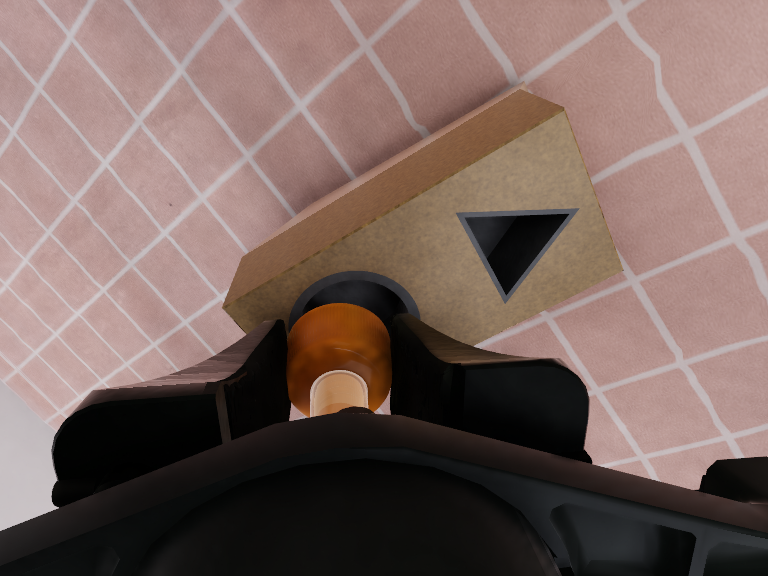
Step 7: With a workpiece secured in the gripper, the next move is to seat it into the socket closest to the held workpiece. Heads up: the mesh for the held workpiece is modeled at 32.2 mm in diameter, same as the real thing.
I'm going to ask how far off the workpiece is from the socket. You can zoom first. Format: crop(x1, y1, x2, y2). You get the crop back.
crop(190, 210, 460, 480)
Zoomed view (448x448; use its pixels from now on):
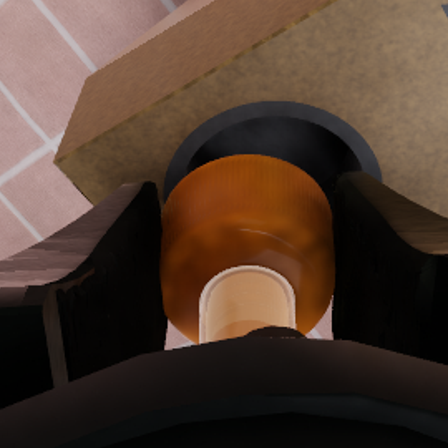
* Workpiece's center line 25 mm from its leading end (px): [246, 312]
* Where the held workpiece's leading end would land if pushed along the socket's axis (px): [247, 197]
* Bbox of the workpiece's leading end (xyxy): [161, 151, 331, 292]
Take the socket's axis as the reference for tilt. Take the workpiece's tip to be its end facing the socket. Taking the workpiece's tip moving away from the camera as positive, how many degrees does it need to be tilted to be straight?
-3°
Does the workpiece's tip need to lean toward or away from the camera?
It needs to lean toward the camera.
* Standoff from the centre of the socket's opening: 9 mm
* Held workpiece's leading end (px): [247, 225]
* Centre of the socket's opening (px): [274, 197]
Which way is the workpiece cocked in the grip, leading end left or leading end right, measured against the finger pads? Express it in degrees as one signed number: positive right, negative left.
2
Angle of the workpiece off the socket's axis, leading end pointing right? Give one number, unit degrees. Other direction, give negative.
0
